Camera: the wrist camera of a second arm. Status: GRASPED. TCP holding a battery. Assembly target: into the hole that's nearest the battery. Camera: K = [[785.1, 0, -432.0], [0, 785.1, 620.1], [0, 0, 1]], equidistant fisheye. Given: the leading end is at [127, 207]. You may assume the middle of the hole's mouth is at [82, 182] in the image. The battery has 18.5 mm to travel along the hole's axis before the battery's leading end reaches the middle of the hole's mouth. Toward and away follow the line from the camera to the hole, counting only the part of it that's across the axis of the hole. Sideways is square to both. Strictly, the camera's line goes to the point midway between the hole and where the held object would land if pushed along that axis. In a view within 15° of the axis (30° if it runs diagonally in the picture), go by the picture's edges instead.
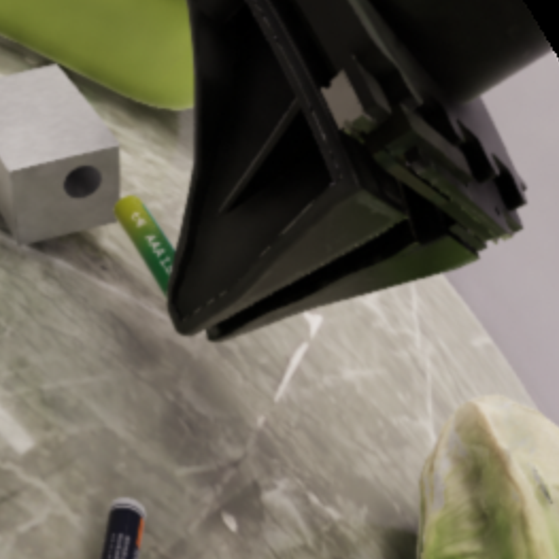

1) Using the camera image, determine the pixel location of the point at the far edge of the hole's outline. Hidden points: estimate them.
[91, 194]

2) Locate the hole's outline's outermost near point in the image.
[73, 169]

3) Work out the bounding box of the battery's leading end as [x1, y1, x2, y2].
[112, 194, 141, 219]

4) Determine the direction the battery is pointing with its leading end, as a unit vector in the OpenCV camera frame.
[-0.05, -0.92, 0.38]

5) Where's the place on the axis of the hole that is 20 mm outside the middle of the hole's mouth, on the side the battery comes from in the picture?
[109, 225]

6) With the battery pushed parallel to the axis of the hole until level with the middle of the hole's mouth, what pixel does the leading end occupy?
[100, 167]

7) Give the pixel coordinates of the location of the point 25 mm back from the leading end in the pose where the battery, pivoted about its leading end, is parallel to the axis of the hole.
[164, 268]

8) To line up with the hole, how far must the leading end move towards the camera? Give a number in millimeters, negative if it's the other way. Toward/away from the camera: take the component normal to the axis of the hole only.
-1.4

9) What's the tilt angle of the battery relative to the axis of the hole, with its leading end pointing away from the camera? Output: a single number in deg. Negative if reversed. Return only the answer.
0

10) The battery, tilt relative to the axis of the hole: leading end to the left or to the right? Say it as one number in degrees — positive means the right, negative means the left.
-2

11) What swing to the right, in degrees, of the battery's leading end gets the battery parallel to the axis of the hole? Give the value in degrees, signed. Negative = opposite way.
2
